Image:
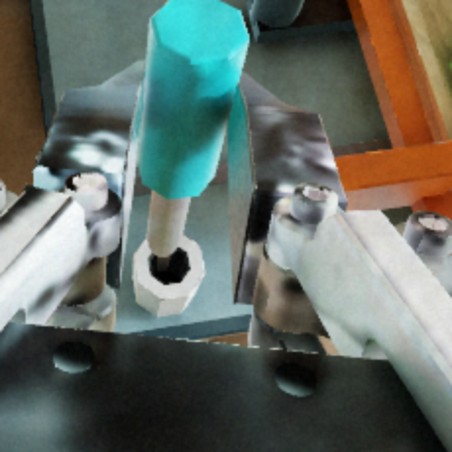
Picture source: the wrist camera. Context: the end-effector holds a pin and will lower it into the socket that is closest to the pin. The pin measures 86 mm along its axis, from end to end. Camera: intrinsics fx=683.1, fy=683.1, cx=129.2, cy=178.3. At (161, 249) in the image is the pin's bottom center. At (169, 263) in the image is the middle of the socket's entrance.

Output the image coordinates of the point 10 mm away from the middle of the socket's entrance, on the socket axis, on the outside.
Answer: (170, 256)
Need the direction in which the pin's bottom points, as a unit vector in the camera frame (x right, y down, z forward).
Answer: [-0.04, 0.55, 0.83]
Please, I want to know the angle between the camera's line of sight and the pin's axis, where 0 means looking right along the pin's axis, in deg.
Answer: 28.2°
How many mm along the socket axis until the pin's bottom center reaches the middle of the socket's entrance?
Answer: Hard to tell from nearly end-on: about 14 to 37 mm. A side view would settle it.
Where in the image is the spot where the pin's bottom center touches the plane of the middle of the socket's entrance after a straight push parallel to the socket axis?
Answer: (158, 270)
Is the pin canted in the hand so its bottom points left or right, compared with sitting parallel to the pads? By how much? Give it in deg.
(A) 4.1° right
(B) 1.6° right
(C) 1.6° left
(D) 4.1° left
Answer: C
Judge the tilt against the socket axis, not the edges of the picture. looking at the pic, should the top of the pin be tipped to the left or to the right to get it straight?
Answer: left
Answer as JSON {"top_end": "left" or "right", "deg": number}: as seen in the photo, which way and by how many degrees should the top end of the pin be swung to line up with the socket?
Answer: {"top_end": "left", "deg": 2.5}
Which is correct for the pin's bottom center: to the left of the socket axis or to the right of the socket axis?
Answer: Left
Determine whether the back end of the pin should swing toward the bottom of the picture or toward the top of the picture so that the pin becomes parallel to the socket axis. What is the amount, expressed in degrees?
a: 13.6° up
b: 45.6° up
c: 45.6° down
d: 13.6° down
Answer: d
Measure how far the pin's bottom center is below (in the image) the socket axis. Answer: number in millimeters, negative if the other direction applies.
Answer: 2.2
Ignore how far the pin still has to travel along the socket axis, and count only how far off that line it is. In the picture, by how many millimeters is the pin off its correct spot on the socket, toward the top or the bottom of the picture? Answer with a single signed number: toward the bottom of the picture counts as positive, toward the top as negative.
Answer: +2.2 mm
